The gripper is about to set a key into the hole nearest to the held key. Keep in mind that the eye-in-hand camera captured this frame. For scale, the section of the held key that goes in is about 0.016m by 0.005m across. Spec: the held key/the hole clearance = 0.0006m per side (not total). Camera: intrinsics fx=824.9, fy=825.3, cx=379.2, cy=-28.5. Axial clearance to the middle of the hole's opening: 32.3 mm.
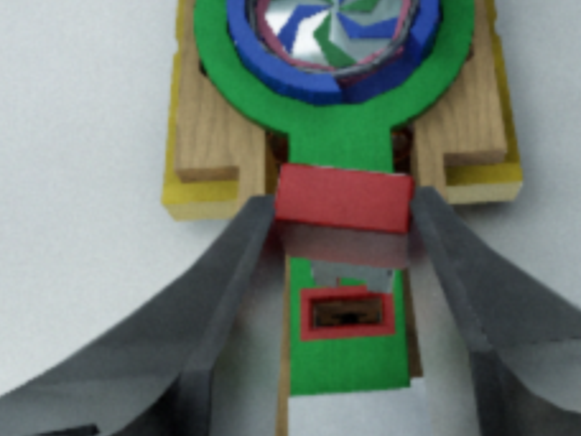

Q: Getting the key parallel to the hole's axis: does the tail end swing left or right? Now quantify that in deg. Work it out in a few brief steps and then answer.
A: Lower end at (355, 282)
50 mm back along its center line: (344, 201)
If it were straight, that would be at (347, 214)
The difference has a component of 3.2 px left
At about 6.25 px/mm, that's 3.2 / 6.25 = 0.5 mm
Its tail end leans asin(0.5 / 50) = 1° that way, so its lower end points right
=> 1° right

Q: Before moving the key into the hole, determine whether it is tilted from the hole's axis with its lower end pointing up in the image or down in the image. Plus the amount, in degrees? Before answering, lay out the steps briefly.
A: Lower end at (355, 282)
50 mm back along its center line: (344, 201)
If it were straight, that would be at (347, 214)
The difference has a component of 13.8 px up in the image
At about 6.24 px/mm, that's 13.8 / 6.24 = 2.2 mm
Its tail end leans asin(2.2 / 50) = 3° that way, so its lower end points down in the image
=> 3° down

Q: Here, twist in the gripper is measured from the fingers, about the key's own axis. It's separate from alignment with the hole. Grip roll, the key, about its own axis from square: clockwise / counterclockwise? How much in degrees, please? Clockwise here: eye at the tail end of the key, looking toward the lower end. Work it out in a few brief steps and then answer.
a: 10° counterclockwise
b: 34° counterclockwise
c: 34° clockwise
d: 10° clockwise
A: Across its lower end, its midline runs from (321, 278) to (389, 286)
Square in the fingers, that would run from (321, 284) to (389, 280)
So it's rolled about 10° clockwise
=> d

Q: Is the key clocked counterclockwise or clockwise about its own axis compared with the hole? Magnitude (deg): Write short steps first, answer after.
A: Across its lower end, its midline runs from (321, 278) to (389, 286)
Matched to the hole, that would run from (321, 284) to (389, 279)
So it's rolled about 10° clockwise
=> 10° clockwise

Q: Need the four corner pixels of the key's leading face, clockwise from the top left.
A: (322, 270), (390, 277), (388, 294), (320, 286)

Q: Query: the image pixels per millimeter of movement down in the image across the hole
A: 4.4

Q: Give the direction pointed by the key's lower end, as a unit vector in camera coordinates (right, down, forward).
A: [0.01, 0.57, 0.82]

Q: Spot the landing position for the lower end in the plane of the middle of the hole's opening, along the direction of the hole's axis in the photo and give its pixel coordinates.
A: (358, 310)

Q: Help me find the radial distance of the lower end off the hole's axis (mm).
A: 2.8
